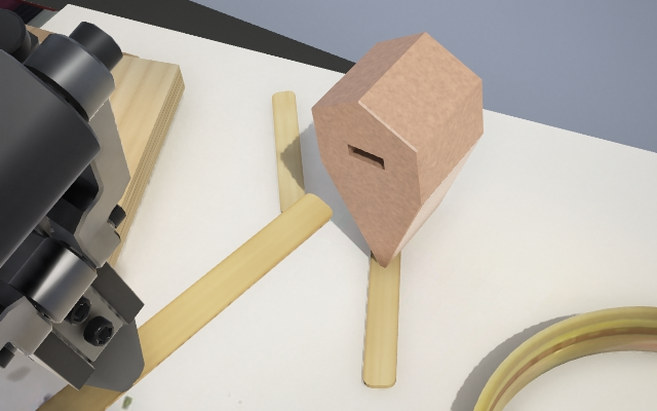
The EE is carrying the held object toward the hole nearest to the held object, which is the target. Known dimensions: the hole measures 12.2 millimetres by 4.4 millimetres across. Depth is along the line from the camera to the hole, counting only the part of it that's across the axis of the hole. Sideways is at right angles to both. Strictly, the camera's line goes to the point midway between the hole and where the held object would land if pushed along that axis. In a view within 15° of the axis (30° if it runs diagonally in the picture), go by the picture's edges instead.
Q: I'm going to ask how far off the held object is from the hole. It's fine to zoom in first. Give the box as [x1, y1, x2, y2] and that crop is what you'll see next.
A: [250, 130, 440, 320]
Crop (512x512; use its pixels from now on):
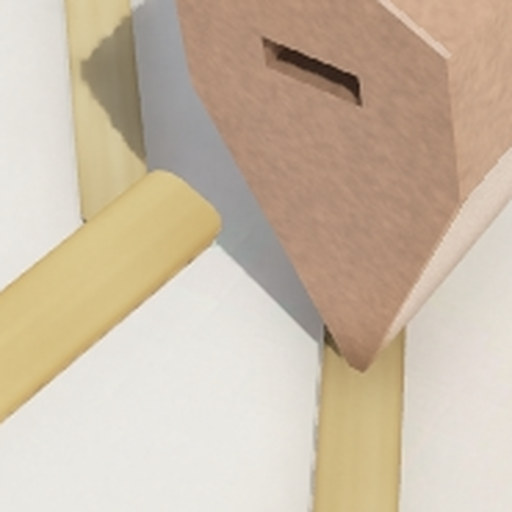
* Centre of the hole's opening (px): [311, 71]
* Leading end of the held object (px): [194, 196]
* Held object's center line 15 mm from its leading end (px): [97, 276]
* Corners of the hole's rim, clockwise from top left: [261, 36], [358, 76], [362, 107], [266, 66]
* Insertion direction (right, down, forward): [0.59, -0.64, 0.49]
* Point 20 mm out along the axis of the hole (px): [195, 197]
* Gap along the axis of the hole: 20.0 mm
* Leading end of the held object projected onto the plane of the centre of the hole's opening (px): [310, 71]
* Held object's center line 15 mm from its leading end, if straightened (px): [101, 297]
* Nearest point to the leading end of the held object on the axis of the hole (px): [195, 197]
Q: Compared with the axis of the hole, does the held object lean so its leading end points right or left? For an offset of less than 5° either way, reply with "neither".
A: Right
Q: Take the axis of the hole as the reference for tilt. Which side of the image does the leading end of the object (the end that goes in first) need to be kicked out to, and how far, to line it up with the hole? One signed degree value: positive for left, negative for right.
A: 6°
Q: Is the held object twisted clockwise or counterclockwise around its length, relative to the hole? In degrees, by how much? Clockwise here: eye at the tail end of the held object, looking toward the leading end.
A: 22° clockwise
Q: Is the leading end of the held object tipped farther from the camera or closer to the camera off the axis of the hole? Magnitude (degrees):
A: 8° farther
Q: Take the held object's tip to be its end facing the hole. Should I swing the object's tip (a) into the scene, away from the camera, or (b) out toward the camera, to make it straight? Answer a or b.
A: b
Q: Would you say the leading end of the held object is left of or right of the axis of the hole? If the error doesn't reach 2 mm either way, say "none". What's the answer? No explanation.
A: none
